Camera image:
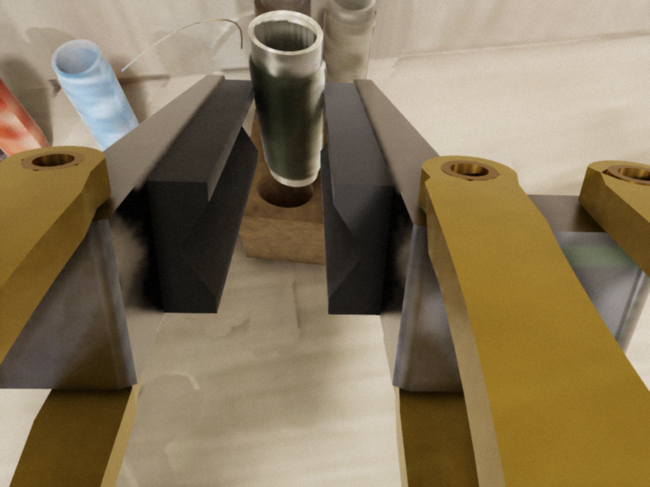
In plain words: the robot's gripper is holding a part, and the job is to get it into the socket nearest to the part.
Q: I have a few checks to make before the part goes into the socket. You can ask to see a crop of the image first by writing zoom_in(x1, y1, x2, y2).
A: zoom_in(160, 20, 420, 280)
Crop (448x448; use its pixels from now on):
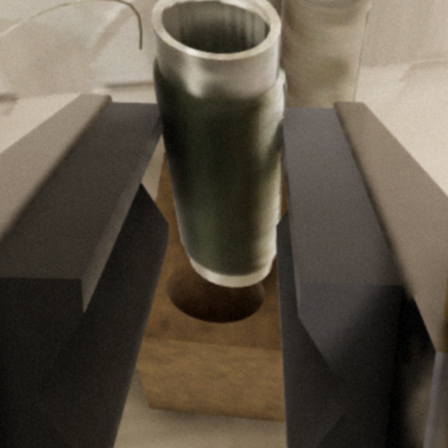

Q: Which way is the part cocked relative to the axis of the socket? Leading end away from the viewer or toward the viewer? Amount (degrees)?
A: away, 6°

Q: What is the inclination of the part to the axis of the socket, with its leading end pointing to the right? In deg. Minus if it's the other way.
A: +1

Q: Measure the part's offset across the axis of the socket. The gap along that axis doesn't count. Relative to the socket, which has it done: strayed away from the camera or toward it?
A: away

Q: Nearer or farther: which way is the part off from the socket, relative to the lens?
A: Farther
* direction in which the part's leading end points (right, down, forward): [-0.03, 0.30, 0.95]
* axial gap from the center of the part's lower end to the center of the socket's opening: 0.0042 m
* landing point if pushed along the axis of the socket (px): x=231, y=269
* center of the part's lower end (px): x=231, y=258
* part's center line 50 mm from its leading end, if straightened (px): x=222, y=56
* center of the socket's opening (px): x=215, y=289
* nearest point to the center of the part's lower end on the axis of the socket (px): x=214, y=278
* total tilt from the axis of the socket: 6°
